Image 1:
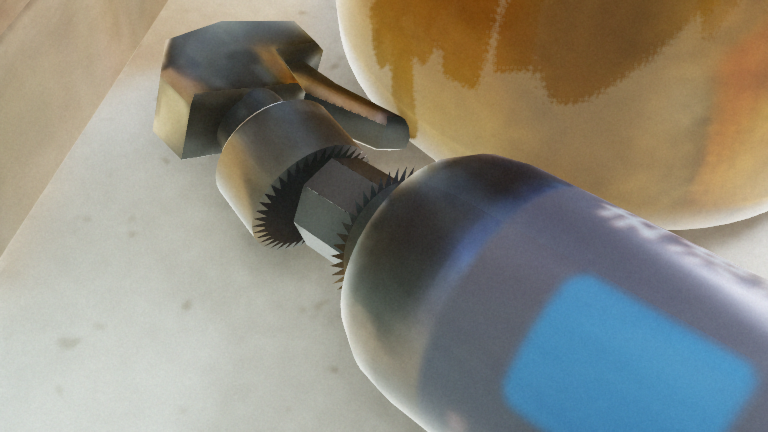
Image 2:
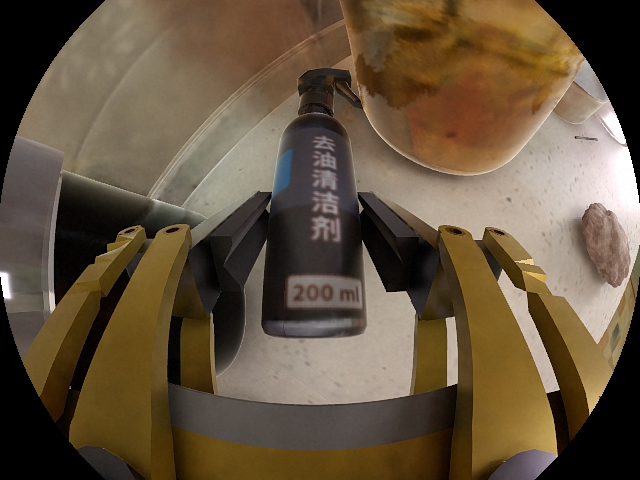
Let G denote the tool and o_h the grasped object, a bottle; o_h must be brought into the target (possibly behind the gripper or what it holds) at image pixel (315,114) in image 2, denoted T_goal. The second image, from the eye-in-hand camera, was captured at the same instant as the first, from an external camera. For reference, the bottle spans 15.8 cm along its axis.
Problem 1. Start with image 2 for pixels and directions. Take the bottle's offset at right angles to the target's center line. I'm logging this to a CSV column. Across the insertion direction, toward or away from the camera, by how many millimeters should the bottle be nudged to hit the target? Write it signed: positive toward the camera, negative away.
-4.1

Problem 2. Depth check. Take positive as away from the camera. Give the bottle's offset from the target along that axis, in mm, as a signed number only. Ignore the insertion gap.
-4.1

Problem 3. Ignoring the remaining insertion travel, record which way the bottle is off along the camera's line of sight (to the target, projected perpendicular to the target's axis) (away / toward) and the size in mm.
Toward, 4.1 mm

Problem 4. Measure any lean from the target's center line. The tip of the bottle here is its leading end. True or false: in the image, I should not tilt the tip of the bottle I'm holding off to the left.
True

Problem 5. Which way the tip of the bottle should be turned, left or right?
It should be turned to the right.

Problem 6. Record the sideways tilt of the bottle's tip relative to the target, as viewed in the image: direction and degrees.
Left, 3°

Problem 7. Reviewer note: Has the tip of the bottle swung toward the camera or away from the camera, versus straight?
The tip has swung 16° away from the camera.

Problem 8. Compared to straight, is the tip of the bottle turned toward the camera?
No

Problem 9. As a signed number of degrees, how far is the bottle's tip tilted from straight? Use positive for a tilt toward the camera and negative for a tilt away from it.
-16°
